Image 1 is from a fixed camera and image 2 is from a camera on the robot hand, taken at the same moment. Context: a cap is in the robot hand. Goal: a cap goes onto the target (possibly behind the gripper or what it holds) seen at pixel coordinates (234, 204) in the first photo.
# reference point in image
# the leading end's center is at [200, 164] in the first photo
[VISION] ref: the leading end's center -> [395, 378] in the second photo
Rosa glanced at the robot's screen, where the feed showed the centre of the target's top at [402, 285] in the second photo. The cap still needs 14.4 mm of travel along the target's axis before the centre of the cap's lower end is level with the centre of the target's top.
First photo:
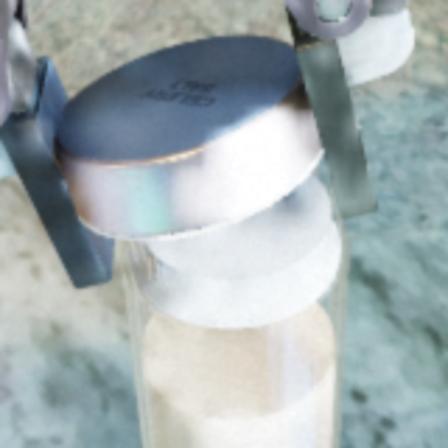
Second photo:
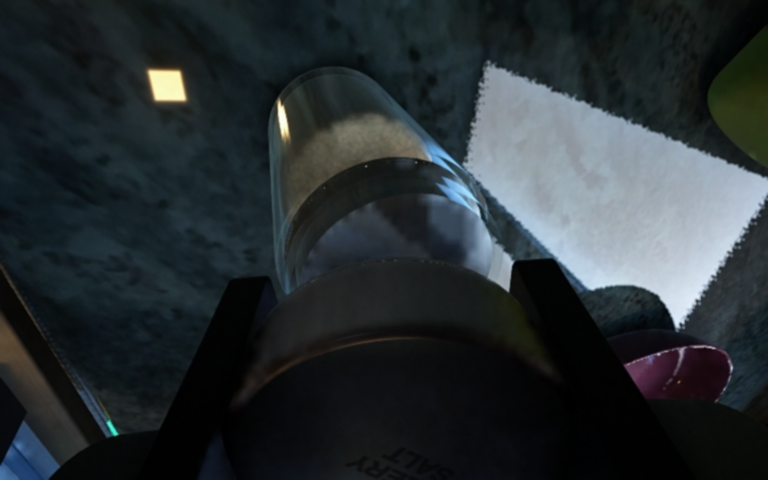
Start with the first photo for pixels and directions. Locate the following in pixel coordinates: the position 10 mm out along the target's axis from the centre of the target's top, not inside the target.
[232, 162]
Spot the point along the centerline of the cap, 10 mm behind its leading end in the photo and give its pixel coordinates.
[184, 115]
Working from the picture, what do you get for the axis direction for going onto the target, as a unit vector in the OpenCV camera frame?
[0.00, 0.83, 0.55]
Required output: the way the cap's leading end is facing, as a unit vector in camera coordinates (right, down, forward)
[0.23, 0.87, 0.43]
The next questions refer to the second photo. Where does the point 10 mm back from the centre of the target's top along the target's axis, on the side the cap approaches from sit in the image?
[420, 325]
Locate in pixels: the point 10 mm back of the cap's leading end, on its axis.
[398, 435]
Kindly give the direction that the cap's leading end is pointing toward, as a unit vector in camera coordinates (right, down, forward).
[-0.02, -0.47, 0.88]
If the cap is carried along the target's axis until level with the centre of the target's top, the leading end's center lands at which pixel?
[374, 314]
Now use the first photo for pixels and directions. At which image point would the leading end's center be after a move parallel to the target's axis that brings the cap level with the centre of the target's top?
[203, 226]
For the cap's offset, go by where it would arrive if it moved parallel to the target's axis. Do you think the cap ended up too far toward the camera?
Yes
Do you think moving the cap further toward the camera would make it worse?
Yes
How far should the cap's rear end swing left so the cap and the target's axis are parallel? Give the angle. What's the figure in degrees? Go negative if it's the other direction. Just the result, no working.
-13
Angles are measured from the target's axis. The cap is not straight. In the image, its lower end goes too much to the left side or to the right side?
right
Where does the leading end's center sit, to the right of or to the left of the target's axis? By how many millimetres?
5.8 mm left
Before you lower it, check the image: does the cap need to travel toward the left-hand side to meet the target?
No
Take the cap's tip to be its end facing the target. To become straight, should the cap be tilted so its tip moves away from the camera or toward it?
It should be tilted so its tip moves away from the camera.
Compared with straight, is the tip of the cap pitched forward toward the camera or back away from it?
The tip is pitched forward toward the camera.
